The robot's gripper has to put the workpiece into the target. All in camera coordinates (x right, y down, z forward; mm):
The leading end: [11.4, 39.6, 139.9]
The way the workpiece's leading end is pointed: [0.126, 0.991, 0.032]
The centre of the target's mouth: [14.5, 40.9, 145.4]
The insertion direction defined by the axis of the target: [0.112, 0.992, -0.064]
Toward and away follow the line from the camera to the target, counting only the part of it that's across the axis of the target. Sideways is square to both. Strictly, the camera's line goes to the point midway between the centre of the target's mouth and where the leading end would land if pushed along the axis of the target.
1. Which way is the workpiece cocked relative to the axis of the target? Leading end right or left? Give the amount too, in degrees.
0°

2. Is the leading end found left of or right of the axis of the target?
left

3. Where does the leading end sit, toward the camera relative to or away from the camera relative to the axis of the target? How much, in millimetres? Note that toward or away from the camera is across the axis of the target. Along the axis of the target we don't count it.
toward, 6 mm

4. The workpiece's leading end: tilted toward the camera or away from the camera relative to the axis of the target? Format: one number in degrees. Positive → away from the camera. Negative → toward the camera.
6
